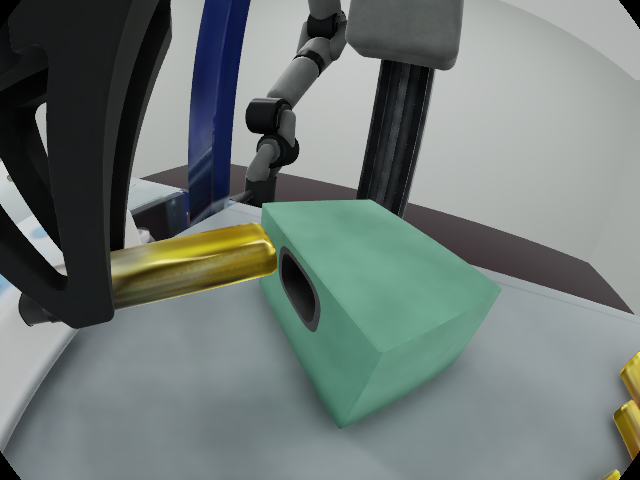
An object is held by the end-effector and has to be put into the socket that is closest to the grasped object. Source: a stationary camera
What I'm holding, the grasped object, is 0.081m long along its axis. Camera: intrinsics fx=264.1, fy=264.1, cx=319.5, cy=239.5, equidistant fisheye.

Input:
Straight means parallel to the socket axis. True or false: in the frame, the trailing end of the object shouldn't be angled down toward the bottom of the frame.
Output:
True
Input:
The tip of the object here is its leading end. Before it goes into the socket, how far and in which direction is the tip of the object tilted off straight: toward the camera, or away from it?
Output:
3° toward the camera
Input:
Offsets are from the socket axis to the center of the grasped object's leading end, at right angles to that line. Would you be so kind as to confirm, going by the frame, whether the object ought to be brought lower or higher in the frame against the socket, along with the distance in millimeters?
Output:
Lower, 13.8 mm
